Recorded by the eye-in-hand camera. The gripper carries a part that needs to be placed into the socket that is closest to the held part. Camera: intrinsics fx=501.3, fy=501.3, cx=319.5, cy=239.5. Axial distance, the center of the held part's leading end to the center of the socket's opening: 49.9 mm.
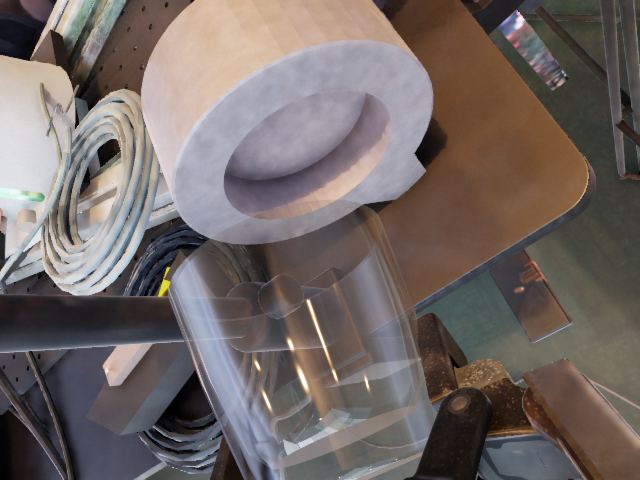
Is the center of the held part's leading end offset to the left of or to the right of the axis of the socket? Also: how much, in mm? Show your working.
Leading end at x=280, y=268, socket at x=310, y=162
Gap along the axis ≈ 49.9 mm
Pushed straight in, it lands at x=233, y=164
Its miss has a component of 69.7 px to the left
Scale that way ≈ 2.42 px/mm
Offset = 69.7 / 2.42 = 28.8 mm
=> 28.8 mm left
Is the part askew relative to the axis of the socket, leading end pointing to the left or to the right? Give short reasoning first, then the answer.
Leading end at x=280, y=268
50 mm back along its center line: x=333, y=408
If it were straight, that would be at x=342, y=404
The difference has a component of 9.3 px to the left
At about 3.3 px/mm, that's 9.3 / 3.3 = 2.8 mm
Its tail end leans asin(2.8 / 50) = 3° that way, so its leading end points to the right
=> Right
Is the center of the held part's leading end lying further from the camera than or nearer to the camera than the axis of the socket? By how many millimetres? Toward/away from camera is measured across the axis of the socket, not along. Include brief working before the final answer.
Leading end at x=280, y=268, socket at x=310, y=162
Gap along the axis ≈ 49.9 mm
Pushed straight in, it lands at x=233, y=164
Its miss has a component of 32.8 px nearer to the camera
Scale that way ≈ 1.47 px/mm
Offset = 32.8 / 1.47 = 22.3 mm
=> 22.3 mm nearer
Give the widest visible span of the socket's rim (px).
184
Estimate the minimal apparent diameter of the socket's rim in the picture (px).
107
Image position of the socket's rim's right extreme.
x=391, y=122
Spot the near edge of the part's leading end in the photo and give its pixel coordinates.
x=244, y=219
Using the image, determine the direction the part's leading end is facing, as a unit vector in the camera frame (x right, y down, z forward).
[-0.36, -0.82, 0.45]
